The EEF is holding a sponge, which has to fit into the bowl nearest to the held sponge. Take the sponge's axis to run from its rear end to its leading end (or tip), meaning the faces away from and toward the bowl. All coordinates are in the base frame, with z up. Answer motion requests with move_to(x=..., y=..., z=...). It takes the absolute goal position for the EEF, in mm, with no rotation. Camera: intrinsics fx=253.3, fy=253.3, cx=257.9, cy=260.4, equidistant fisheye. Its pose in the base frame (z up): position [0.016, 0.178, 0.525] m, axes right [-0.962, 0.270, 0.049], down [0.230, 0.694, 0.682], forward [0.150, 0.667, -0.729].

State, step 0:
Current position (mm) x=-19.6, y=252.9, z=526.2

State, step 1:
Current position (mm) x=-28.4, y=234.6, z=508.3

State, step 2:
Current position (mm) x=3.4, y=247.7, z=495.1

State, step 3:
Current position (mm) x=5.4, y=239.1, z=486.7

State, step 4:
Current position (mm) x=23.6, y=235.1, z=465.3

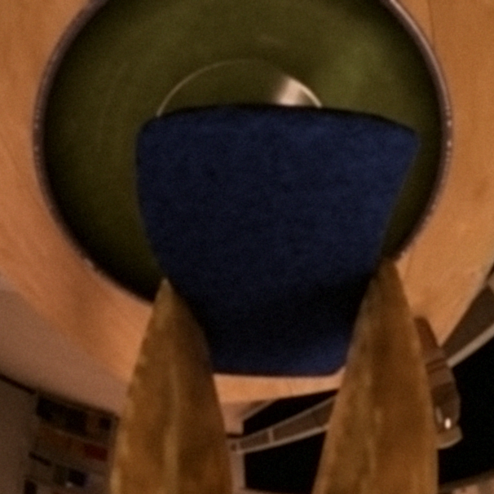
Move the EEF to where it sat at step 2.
move_to(x=3.4, y=247.7, z=495.1)
